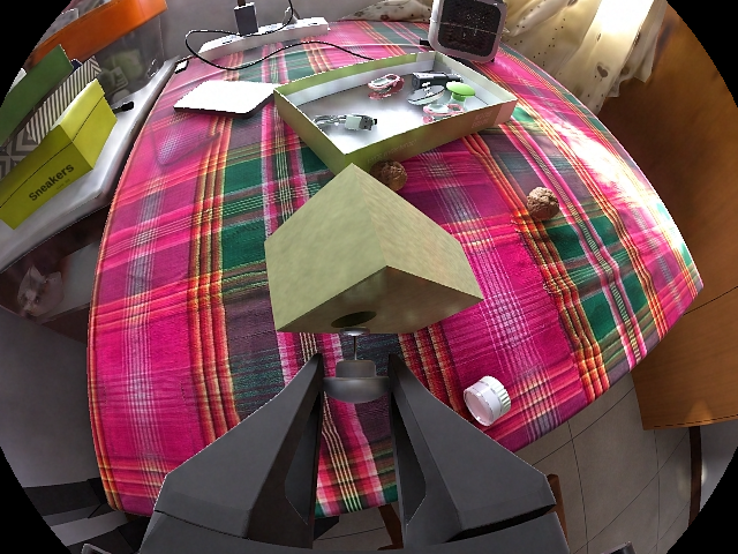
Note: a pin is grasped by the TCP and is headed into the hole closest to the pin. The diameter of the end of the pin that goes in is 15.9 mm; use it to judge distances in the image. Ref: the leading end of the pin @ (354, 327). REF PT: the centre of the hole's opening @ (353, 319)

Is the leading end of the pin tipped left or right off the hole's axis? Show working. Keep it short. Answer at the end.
Leading end at (354, 327)
30 mm back along its center line: (356, 402)
If it were straight, that would be at (374, 400)
The difference has a component of 18.1 px left
At about 2.59 px/mm, that's 18.1 / 2.59 = 7.0 mm
Its back end leans asin(7.0 / 30) = 13° that way, so its leading end points right
Answer: Right
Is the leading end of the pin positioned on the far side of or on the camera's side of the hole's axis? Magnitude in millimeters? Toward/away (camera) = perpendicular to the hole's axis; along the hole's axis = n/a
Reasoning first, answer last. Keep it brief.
Leading end at (354, 327), hole at (353, 319)
Gap along the axis ≈ 3.3 mm
Pushed straight in, it lands at (352, 319)
Its miss has a component of 0.4 px towards the camera
Scale that way ≈ 0.64 px/mm
Offset = 0.4 / 0.64 = 0.6 mm
Answer: Camera's side, 0.6 mm
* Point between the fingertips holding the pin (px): (355, 365)
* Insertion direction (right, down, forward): [-0.26, -0.89, 0.38]
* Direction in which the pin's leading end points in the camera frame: [-0.03, -0.95, 0.31]
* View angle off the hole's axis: 75°
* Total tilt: 14°
